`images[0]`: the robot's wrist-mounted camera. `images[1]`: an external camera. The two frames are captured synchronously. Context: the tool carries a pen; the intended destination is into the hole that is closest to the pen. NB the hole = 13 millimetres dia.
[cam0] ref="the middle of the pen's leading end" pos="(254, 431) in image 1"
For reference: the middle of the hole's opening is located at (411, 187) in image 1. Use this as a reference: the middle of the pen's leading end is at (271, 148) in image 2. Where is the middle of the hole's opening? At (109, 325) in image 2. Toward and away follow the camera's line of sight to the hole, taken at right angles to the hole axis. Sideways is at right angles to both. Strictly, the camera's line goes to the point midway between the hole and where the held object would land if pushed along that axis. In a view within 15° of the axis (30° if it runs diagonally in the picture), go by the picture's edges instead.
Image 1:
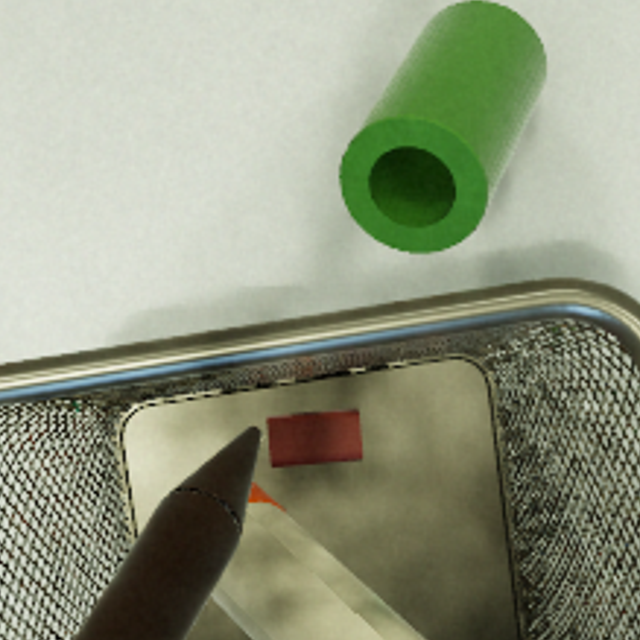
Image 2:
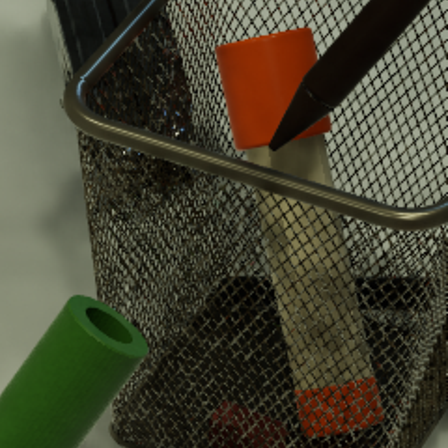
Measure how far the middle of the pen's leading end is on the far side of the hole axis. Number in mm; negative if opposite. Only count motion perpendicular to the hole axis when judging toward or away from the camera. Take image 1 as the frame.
+6.5

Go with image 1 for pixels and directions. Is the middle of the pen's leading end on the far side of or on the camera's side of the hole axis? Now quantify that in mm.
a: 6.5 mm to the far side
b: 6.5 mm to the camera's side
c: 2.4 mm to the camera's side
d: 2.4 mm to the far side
a

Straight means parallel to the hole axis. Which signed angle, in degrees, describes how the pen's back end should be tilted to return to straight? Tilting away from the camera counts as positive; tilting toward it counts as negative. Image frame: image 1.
-6°

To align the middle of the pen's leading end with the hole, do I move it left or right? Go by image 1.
right

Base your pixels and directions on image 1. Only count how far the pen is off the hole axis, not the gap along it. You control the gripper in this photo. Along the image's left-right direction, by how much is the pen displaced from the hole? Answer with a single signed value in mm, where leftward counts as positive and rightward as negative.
+2.3 mm

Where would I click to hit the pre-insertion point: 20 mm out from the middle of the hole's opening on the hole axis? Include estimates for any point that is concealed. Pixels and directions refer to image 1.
(374, 255)

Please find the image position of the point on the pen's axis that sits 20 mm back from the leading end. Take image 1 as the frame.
(188, 542)

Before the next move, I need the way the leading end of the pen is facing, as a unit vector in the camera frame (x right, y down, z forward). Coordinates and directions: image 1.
[0.38, -0.63, 0.68]

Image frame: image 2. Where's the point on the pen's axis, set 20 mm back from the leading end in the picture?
(328, 82)

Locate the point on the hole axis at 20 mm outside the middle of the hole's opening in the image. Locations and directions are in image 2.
(157, 258)

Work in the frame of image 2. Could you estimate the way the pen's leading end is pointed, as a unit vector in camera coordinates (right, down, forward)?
[-0.62, 0.73, 0.31]

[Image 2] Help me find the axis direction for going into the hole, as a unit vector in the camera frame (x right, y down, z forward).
[-0.54, 0.76, 0.36]

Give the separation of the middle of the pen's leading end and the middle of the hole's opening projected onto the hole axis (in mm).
56.0

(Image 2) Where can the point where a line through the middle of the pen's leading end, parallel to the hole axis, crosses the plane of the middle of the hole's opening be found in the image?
(133, 337)

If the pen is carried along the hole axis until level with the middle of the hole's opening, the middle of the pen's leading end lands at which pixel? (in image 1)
(379, 213)

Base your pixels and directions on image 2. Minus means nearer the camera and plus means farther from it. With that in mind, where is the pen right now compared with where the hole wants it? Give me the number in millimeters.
+3.0 mm

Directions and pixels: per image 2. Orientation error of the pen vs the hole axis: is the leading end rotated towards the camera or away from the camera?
towards

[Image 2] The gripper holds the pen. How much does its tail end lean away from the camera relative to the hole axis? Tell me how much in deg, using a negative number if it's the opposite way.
+3

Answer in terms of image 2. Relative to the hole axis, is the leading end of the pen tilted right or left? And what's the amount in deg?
5° left

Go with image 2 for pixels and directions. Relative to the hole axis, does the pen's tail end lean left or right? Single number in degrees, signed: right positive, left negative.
+5
